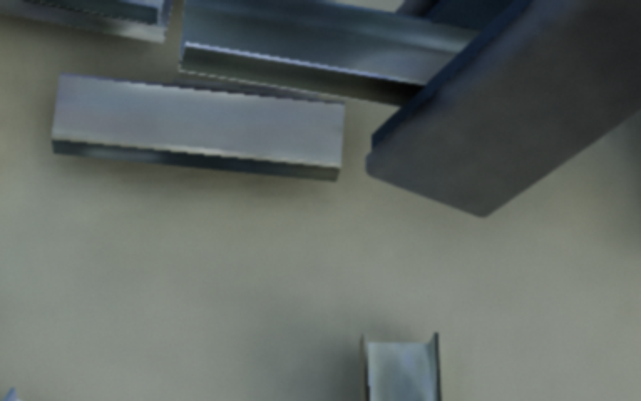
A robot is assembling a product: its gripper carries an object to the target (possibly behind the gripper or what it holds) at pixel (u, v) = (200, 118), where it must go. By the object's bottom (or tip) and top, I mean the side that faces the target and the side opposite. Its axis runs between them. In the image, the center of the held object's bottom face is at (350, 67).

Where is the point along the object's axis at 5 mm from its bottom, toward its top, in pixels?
(359, 45)

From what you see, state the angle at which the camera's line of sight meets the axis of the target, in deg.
27

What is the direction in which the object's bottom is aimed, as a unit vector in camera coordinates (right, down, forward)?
[-0.22, 0.48, 0.85]

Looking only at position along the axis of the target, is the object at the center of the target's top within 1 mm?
No

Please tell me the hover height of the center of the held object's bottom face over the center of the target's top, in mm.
34.4

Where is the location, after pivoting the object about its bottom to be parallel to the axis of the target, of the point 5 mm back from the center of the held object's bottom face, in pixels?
(355, 50)

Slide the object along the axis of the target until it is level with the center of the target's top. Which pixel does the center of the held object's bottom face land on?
(324, 168)

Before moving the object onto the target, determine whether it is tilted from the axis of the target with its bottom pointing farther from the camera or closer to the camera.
Closer

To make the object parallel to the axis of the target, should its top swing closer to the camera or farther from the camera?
Closer

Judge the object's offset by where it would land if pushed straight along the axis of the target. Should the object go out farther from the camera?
Yes

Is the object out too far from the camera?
No

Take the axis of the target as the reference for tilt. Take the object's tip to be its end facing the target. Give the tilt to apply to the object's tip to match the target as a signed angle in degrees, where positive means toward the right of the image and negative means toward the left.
+6°

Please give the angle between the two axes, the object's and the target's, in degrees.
12
